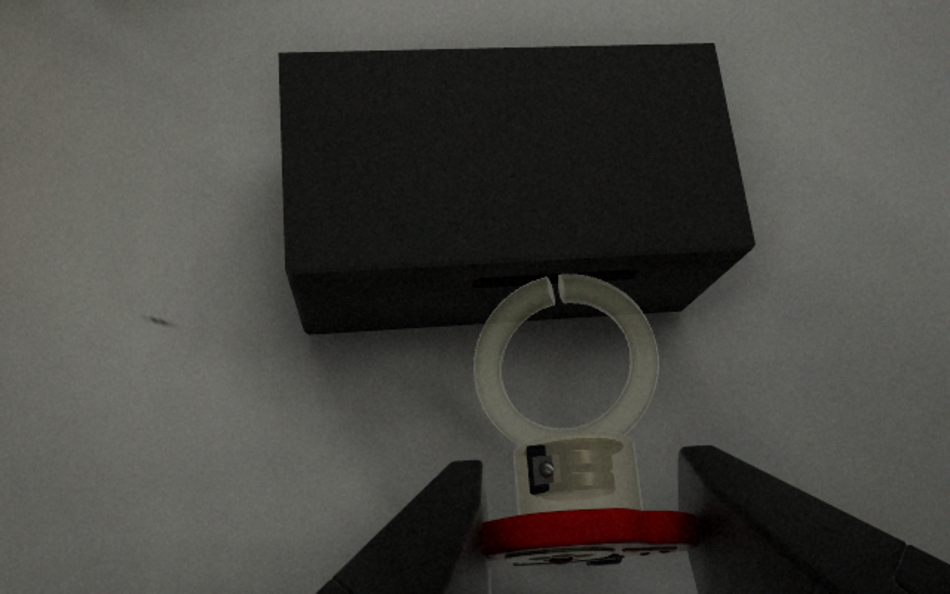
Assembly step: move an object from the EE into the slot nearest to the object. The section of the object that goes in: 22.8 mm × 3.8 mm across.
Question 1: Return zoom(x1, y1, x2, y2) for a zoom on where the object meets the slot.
zoom(270, 44, 820, 594)
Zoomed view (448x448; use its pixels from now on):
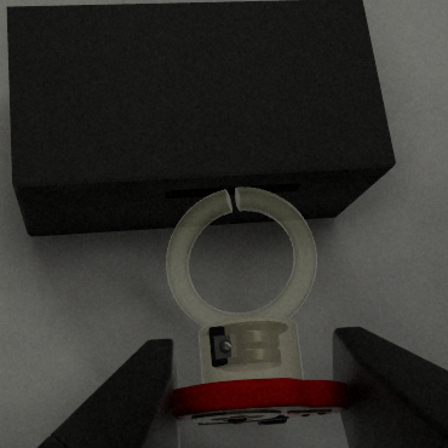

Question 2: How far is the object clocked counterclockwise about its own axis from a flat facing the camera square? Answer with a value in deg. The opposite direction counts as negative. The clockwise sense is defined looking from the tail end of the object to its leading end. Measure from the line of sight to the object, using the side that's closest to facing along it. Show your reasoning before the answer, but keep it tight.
Across its leading end, its midline runs from [197, 196] to [268, 184]
Square to the camera, that would run from [196, 194] to [268, 186]
So it's rolled about 10° counterclockwise
So: +10

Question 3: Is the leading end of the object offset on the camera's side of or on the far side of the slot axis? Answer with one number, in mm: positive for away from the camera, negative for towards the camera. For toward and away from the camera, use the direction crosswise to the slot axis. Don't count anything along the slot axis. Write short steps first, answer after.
Leading end at [232, 190], slot at [233, 190]
Gap along the axis ≈ 3.1 mm
Pushed straight in, it lands at [230, 172]
Its miss has a component of 18.9 px towards the camera
Scale that way ≈ 1.93 px/mm
Offset = 18.9 / 1.93 = 9.8 mm
So: -9.8

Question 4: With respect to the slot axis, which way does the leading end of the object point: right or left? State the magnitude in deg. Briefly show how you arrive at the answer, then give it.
Leading end at [232, 190]
30 mm back along its center line: [253, 386]
If it were straight, that would be at [257, 387]
The difference has a component of 4.3 px left
At about 7.03 px/mm, that's 4.3 / 7.03 = 0.6 mm
Its tail end leans asin(0.6 / 30) = 1° that way, so its leading end points right
So: 1 deg right

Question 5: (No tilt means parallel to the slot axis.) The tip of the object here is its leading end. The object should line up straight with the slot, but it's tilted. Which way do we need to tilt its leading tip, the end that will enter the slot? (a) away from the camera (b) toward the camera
b

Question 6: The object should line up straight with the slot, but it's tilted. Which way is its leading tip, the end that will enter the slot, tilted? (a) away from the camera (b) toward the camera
a

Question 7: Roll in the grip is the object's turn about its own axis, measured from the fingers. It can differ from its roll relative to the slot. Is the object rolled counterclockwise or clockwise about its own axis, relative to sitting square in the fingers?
Counterclockwise

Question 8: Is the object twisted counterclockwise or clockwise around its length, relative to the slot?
Counterclockwise
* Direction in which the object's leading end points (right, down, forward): [-0.07, -0.93, 0.36]
